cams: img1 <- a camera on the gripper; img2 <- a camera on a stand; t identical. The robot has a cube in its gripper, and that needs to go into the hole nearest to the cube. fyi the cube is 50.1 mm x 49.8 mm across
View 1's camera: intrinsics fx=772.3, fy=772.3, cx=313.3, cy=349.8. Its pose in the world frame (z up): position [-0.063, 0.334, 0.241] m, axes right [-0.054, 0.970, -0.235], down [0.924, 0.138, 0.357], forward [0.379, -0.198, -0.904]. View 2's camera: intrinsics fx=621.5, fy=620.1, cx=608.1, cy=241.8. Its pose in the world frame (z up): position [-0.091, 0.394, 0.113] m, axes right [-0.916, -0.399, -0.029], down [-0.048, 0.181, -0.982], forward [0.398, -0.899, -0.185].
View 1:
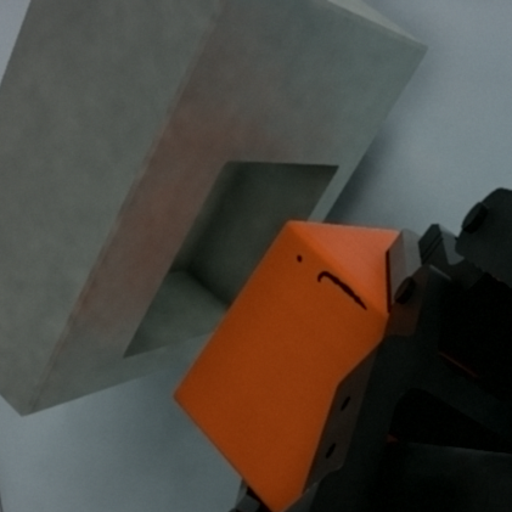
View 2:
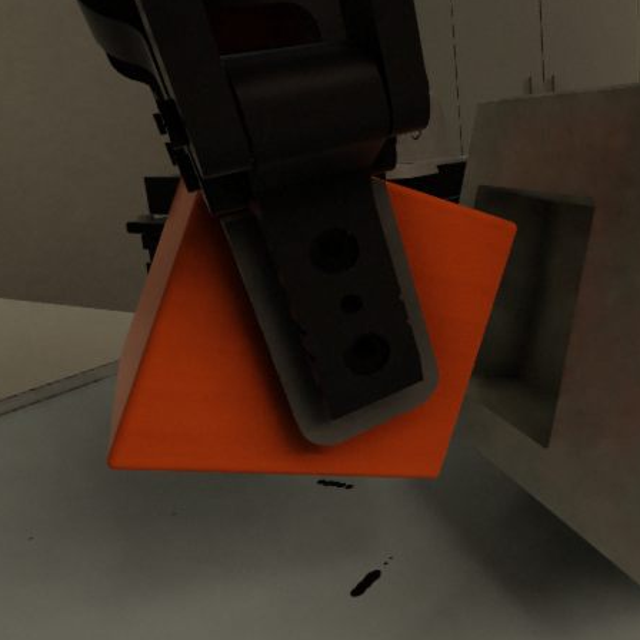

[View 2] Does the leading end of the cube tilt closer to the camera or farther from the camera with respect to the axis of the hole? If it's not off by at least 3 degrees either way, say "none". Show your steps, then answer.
If it were straight, the cube would be seen about 65° from end-on
It's seen about 66° from end-on
Its back end leans 66 - 65 = 1° farther from the camera, so its leading end points closer to the camera
So: none

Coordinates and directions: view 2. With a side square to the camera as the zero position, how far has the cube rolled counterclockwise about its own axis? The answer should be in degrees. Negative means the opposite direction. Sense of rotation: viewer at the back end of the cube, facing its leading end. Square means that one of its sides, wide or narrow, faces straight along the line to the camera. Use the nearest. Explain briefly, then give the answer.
Across its leading end, its midline runs from (397, 428) to (467, 209)
Square to the camera, that would run from (404, 435) to (459, 209)
So it's rolled about 10° clockwise
So: -10

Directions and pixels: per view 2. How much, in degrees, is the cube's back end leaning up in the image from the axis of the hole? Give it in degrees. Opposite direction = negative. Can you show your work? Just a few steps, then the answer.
Leading end at (432, 318)
50 mm back along its center line: (160, 265)
If it were straight, that would be at (152, 299)
The difference has a component of 35.2 px up in the image
At about 5.99 px/mm, that's 35.2 / 5.99 = 5.9 mm
Its back end leans asin(5.9 / 50) = 7° that way, so its leading end points down in the image
So: 7

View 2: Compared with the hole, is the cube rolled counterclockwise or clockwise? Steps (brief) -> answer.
Across its leading end, its midline runs from (397, 428) to (467, 209)
Matched to the hole, that would run from (398, 430) to (465, 209)
So it's rolled about 2° clockwise
So: Clockwise

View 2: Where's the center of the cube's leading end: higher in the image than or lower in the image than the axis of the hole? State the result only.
Lower

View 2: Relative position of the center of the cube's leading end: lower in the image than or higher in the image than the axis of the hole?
Lower

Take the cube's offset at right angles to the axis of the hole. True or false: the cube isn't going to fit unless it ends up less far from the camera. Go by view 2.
True

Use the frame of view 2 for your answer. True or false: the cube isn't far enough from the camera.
False
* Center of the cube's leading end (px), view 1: (289, 307)
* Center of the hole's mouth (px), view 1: (237, 256)
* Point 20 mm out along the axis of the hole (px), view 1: (300, 309)
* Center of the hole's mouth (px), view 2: (508, 299)
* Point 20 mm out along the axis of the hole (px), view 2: (425, 291)
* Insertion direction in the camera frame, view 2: [0.76, 0.14, 0.64]
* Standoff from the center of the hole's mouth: 15.1 mm
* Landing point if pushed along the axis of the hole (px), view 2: (493, 322)
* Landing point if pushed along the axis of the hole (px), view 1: (243, 268)

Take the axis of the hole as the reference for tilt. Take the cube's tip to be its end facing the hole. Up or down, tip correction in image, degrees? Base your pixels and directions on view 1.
Down 5°

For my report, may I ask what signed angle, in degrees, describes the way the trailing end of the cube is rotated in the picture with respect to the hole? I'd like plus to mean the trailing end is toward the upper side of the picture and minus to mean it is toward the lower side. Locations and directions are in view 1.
-5°
